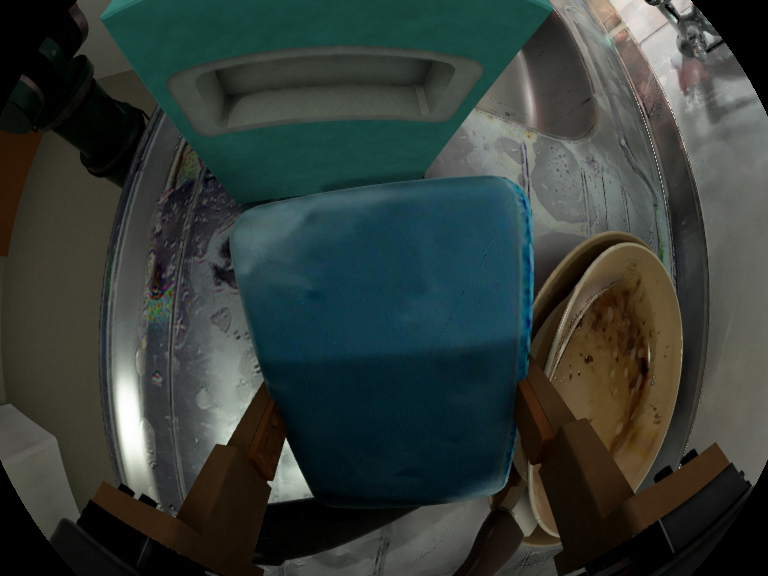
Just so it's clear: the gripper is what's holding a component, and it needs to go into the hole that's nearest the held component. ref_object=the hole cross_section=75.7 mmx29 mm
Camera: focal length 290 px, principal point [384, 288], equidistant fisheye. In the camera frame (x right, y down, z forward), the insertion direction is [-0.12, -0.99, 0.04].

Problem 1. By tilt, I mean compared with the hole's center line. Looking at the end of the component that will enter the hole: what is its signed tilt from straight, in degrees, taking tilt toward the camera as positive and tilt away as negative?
17°
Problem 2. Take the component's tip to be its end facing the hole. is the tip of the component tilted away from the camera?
no
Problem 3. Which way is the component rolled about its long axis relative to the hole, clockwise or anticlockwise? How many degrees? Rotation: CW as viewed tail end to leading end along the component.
Anticlockwise, 15°
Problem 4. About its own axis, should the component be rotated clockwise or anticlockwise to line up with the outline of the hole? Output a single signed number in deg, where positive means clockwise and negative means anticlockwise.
15
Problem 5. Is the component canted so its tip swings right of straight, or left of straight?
Left
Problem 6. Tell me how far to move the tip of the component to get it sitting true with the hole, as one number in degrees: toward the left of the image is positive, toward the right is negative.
-2°
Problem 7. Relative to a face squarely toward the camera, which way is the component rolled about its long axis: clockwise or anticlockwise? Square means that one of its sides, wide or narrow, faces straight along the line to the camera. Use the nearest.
Anticlockwise
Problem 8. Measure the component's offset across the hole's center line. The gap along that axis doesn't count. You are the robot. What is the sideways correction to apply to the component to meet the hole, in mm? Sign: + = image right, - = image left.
-10 mm
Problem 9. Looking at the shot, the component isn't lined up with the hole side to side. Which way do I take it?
Left
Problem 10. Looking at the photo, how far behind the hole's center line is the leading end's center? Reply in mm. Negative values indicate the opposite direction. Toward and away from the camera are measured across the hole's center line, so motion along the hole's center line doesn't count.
-1
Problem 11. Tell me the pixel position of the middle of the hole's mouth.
[326, 88]
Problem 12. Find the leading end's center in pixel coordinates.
[373, 188]
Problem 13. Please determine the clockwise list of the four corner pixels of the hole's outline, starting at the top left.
[190, 75], [460, 64], [429, 116], [219, 129]
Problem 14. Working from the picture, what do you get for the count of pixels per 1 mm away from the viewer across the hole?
2.1
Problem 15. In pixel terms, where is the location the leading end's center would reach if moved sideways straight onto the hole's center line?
[332, 194]
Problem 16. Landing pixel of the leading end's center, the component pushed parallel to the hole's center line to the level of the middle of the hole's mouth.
[360, 82]
